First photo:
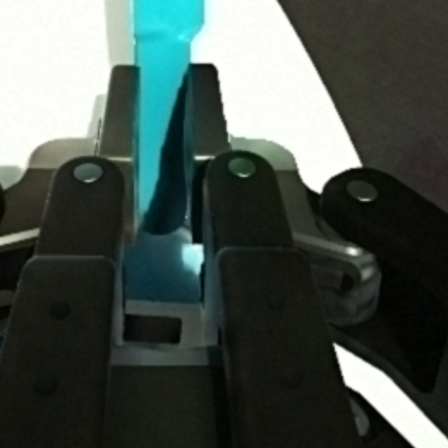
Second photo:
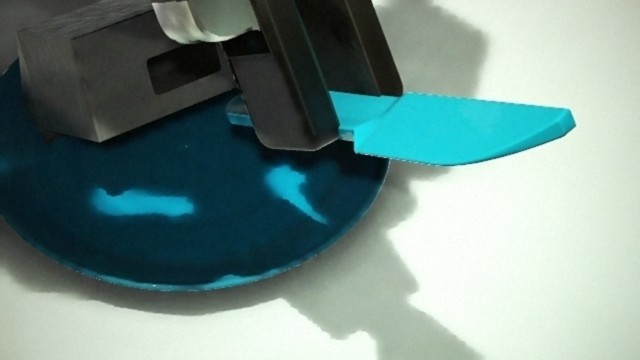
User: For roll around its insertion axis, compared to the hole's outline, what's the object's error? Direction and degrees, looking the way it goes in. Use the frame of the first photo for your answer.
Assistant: Counterclockwise 11°
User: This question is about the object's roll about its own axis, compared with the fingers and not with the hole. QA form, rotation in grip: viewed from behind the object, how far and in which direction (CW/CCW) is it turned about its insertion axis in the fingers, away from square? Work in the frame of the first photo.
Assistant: 6° CCW
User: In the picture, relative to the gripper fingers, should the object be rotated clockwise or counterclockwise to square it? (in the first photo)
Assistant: It should be rotated clockwise.
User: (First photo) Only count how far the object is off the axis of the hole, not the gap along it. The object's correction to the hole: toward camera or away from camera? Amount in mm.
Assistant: Toward camera, 4.6 mm.
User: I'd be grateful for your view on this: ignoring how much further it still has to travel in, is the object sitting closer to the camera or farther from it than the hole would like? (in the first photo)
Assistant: farther
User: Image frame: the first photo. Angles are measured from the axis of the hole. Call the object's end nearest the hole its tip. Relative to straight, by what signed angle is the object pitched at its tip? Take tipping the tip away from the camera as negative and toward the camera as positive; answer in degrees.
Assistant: -2°
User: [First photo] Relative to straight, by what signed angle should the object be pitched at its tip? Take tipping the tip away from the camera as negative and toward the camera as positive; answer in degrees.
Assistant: +2°
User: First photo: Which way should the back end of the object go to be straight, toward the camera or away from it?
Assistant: Away from the camera, by 2°.
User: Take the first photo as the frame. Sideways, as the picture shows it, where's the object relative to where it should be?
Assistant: Too far right
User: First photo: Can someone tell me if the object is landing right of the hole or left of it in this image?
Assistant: It's landing right of it.
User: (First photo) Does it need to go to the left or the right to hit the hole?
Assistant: left
